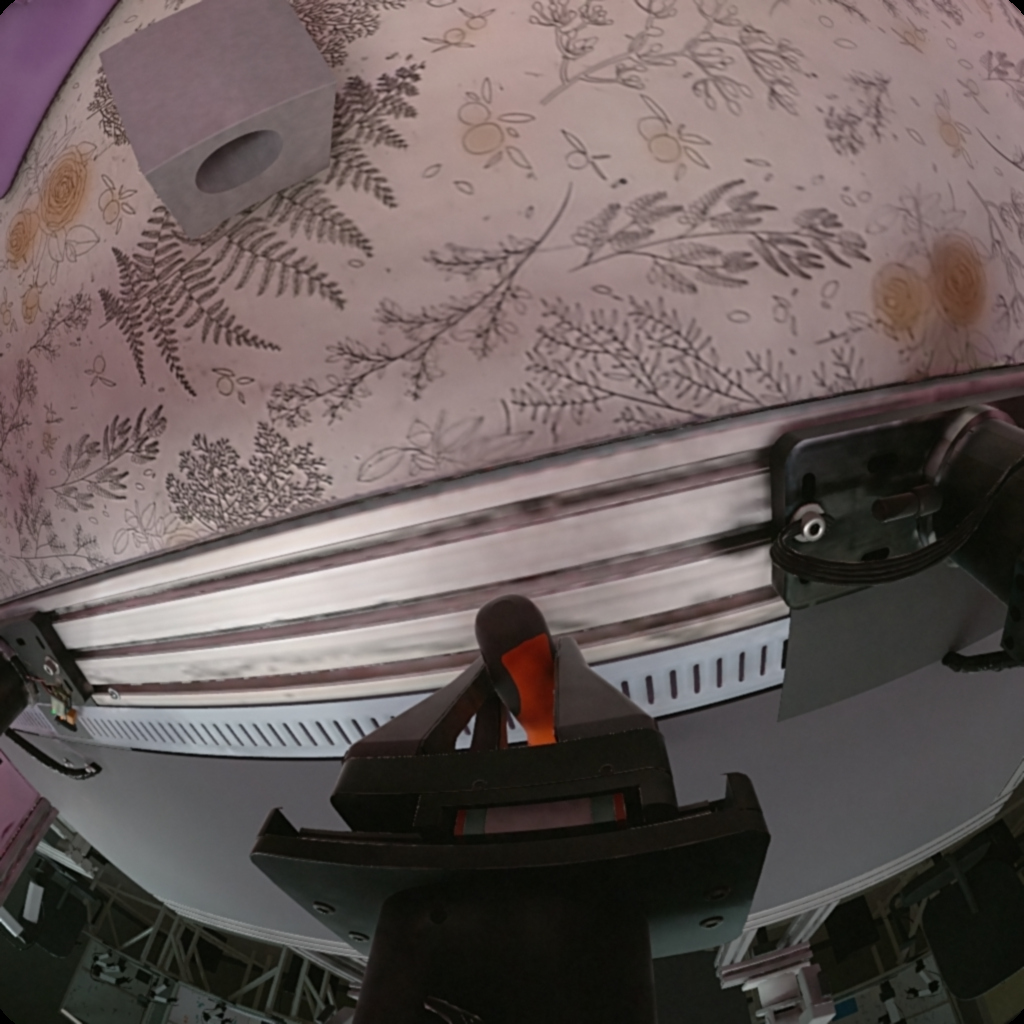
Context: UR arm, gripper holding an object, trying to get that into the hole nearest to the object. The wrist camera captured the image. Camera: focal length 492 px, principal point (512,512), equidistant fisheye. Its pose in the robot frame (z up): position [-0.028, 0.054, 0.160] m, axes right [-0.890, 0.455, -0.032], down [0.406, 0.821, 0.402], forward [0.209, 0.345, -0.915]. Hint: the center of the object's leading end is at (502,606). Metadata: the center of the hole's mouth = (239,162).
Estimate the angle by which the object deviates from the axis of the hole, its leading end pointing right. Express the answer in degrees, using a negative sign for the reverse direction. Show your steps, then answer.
Leading end at (502,606)
50 mm back along its center line: (540,710)
If it were straight, that would be at (568,710)
The difference has a component of 23.7 px left
At about 2.81 px/mm, that's 23.7 / 2.81 = 8.4 mm
Its tail end leans asin(8.4 / 50) = 10° that way, so its leading end points right
Final answer: 10
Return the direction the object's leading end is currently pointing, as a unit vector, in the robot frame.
[-0.20, -0.98, 0.07]
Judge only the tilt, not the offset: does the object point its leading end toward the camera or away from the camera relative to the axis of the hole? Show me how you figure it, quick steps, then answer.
Leading end at (502,606)
50 mm back along its center line: (540,710)
If it were straight, that would be at (568,710)
The difference has a component of 12.4 px away from the camera
At about 1.86 px/mm, that's 12.4 / 1.86 = 6.7 mm
Its tail end leans asin(6.7 / 50) = 8° that way, so its leading end points toward the camera
Final answer: Toward
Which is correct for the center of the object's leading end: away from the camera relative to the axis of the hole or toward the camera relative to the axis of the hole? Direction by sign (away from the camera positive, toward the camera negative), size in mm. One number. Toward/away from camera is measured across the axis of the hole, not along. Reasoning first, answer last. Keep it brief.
Leading end at (502,606), hole at (239,162)
Gap along the axis ≈ 148.6 mm
Pushed straight in, it lands at (246,159)
Its miss has a component of 0.2 px away from the camera
Scale that way ≈ 1.69 px/mm
Offset = 0.2 / 1.69 = 0.1 mm
Final answer: 0.1
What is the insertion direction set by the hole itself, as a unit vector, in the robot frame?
[0.00, -1.00, 0.00]
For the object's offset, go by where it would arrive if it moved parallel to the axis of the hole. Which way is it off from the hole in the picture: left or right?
Right
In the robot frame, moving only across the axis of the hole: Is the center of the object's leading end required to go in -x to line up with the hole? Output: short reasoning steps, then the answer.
Move right ≈ -2.0 mm, along [-0.94, 0.00, -0.35]
Move away from the camera ≈ -0.1 mm, along [0.35, 0.00, -0.94]
x: -2.0 × -0.94 + -0.1 × 0.35 = 1.8 mm
Final answer: No
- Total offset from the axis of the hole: 2.0 mm
